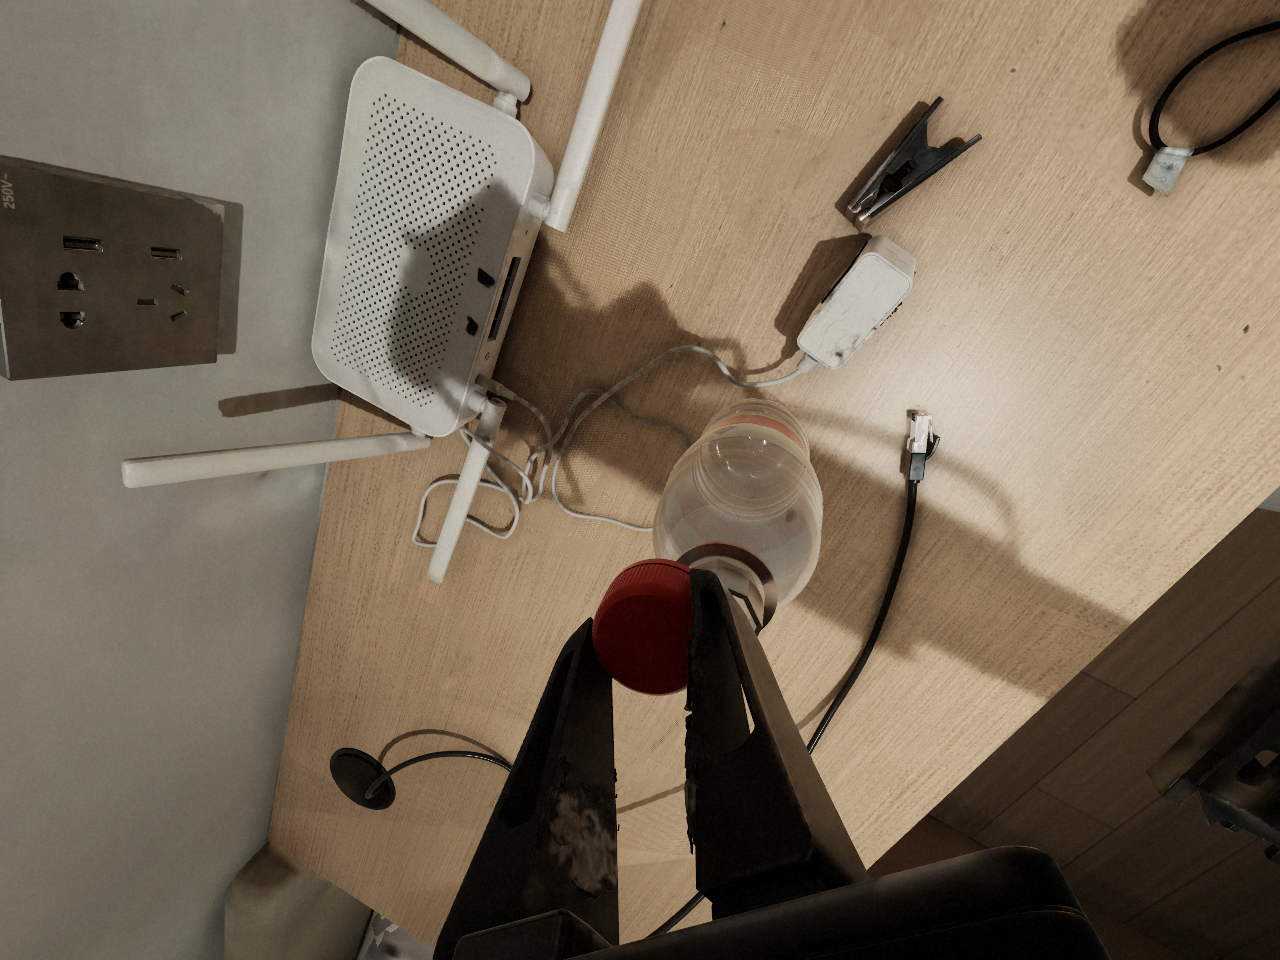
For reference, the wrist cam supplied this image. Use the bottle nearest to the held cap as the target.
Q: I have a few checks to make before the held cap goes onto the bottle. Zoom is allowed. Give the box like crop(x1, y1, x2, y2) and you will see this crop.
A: crop(510, 430, 810, 730)
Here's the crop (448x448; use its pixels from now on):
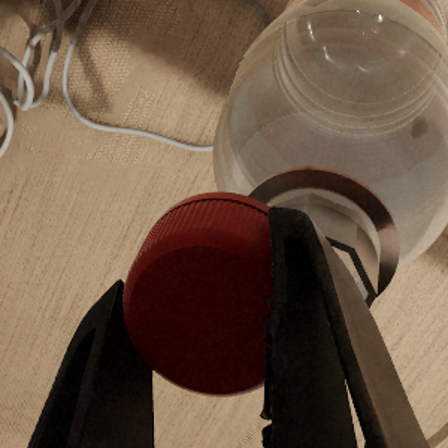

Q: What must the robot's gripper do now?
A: Tilt the held cap's rear end 6° away from the viewer, pivoting on its leading end. Move the held cap 14.5 mm to the right. Then guide it straight on.

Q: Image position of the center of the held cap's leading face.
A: (225, 271)

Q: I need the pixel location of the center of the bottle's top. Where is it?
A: (304, 288)

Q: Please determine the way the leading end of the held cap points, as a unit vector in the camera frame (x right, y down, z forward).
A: [0.21, -0.22, 0.95]

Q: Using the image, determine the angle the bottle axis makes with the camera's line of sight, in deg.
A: 35

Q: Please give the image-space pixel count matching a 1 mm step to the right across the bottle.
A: 5.6

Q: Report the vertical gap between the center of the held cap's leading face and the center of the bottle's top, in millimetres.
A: 4.4

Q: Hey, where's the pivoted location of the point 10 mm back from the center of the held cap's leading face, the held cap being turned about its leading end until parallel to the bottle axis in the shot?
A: (212, 304)

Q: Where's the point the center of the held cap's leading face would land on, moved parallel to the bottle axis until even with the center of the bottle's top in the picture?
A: (230, 258)

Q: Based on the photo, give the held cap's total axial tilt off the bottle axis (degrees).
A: 6
